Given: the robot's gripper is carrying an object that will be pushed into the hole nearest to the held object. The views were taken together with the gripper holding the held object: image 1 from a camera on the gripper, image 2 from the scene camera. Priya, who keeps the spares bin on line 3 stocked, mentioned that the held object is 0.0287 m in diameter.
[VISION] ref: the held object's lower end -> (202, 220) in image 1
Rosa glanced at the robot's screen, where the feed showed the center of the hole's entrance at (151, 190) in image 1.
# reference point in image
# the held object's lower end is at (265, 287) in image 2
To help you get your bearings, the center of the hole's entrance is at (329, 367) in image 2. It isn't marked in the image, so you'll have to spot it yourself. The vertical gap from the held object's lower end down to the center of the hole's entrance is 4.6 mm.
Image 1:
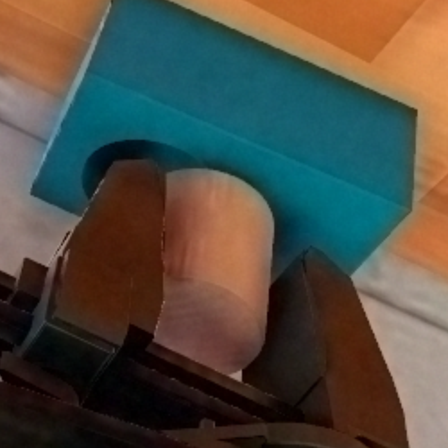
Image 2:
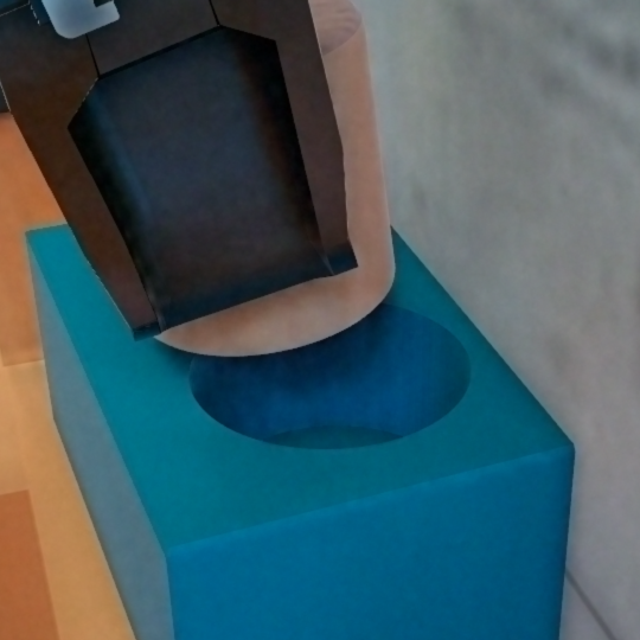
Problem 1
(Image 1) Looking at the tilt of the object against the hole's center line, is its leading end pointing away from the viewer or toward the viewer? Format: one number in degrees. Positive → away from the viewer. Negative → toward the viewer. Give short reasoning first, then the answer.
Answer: If it were straight, the object would be seen about 51° from end-on
It's seen about 45° from end-on
Its back end leans 51 - 45 = 6° toward the viewer, so its leading end points away from the viewer
Answer: 6
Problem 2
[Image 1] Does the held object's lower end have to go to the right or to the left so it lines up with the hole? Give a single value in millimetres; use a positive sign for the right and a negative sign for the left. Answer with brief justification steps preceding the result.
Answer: Leading end at (202, 220), hole at (151, 190)
Gap along the axis ≈ 4.6 mm
Pushed straight in, it lands at (206, 203)
Its miss has a component of 57.1 px to the right
Scale that way ≈ 4.87 px/mm
Offset = 57.1 / 4.87 = 11.7 mm
Answer: -11.7
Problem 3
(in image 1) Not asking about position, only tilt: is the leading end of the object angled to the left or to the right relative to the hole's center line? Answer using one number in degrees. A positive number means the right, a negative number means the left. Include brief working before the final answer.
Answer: Leading end at (202, 220)
20 mm back along its center line: (191, 294)
If it were straight, that would be at (184, 300)
The difference has a component of 5.2 px to the right
At about 5.32 px/mm, that's 5.2 / 5.32 = 1.0 mm
Its back end leans asin(1.0 / 20) = 3° that way, so its leading end points to the left
Answer: -3
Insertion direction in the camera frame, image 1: [0.20, -0.69, 0.70]
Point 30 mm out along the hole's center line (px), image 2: (322, 95)
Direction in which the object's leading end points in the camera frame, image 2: [0.13, 0.84, 0.52]
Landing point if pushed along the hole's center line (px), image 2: (267, 323)
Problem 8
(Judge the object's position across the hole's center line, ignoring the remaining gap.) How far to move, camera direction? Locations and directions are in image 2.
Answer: 9.7 mm toward the camera.
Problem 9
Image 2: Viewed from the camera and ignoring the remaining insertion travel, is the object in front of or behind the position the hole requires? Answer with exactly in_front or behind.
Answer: behind
